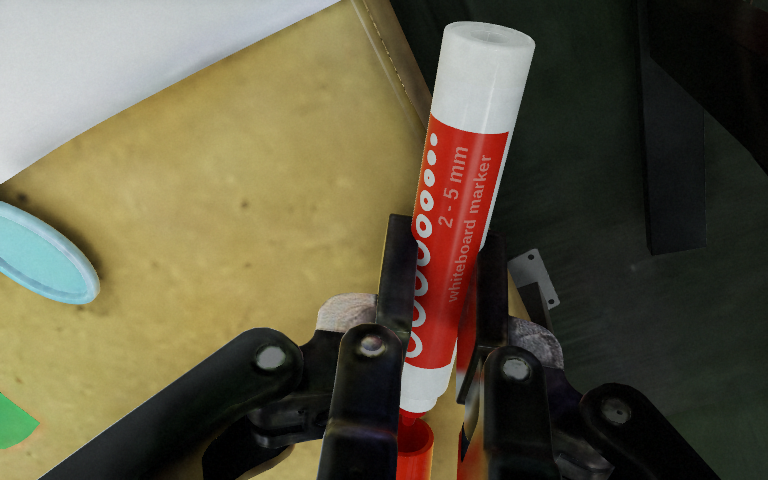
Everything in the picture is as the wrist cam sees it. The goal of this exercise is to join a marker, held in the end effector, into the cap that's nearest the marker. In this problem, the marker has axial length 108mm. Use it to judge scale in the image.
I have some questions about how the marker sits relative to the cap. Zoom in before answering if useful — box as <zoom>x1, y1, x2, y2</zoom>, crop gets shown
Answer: <zoom>320, 300, 490, 470</zoom>
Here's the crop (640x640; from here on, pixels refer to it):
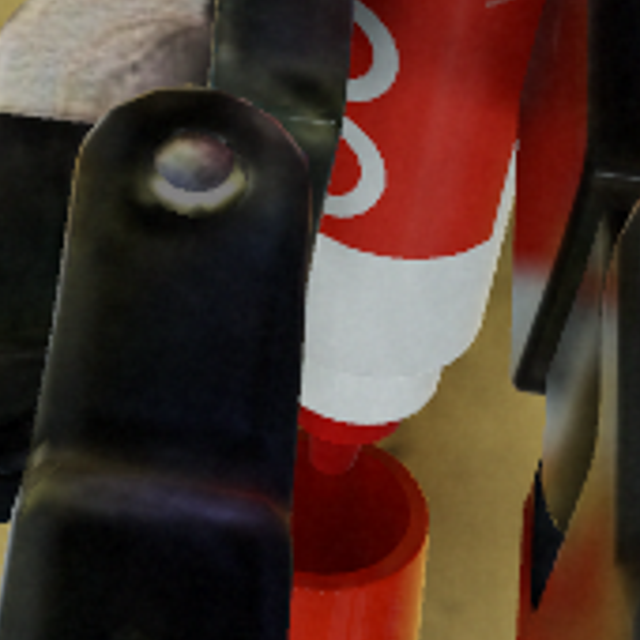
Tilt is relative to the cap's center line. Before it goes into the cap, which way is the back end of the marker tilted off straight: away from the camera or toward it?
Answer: The back end is tilted 2° toward the camera.
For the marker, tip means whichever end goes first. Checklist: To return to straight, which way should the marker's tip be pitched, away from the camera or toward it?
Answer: The tip should be pitched 2° toward the camera.
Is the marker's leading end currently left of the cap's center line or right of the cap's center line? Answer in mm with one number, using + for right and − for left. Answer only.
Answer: 0.6
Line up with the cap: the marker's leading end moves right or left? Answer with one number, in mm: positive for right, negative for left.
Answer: -0.6
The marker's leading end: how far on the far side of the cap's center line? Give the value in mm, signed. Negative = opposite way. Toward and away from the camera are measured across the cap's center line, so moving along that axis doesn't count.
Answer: 2.2
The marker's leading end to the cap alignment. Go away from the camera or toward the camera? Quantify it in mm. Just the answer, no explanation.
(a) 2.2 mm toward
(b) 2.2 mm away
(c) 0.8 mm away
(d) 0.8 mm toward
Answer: a
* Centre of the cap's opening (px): [318, 505]
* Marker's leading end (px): [331, 458]
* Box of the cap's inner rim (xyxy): [226, 439, 409, 575]
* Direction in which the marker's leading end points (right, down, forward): [-0.13, 0.85, 0.51]
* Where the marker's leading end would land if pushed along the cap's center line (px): [328, 485]
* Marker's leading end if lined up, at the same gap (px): [321, 478]
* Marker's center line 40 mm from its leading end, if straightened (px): [385, 9]
